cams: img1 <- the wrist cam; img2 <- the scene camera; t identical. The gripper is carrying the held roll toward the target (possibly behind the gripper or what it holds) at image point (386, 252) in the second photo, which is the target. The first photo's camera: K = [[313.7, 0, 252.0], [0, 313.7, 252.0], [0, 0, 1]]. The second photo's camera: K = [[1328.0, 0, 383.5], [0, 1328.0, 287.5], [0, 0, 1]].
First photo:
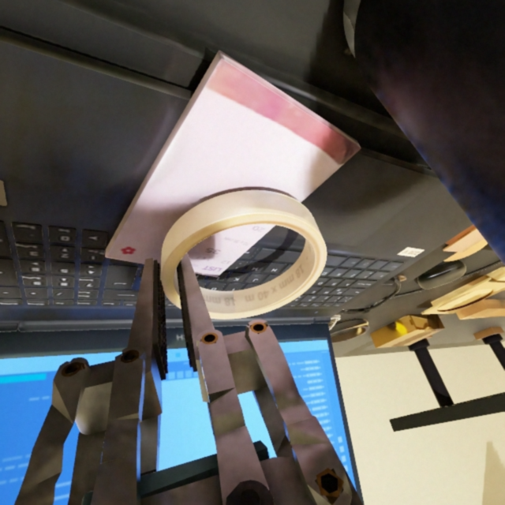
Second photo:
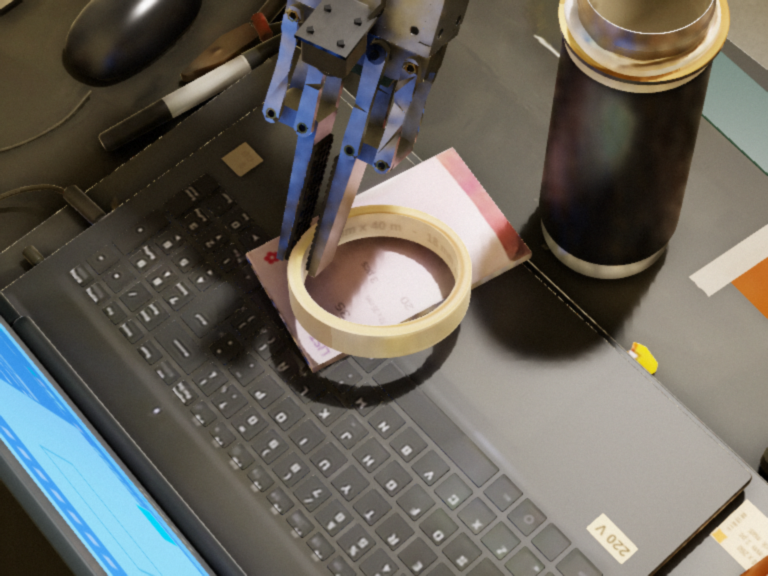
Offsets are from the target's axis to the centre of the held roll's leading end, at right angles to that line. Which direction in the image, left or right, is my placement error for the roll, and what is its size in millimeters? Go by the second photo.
Left, 6 mm
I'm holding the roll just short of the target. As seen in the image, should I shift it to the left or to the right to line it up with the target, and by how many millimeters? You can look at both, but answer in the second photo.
To the right, 6 mm
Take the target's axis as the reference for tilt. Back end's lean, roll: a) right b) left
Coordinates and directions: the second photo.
a
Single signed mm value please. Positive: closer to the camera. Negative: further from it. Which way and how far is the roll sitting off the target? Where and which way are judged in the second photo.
30
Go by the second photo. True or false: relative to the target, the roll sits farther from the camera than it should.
False
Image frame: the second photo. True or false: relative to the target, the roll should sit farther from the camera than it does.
True
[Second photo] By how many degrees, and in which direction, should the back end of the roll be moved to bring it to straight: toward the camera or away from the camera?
10.3°, toward the camera
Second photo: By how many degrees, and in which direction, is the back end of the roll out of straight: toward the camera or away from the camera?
10.3°, away from the camera
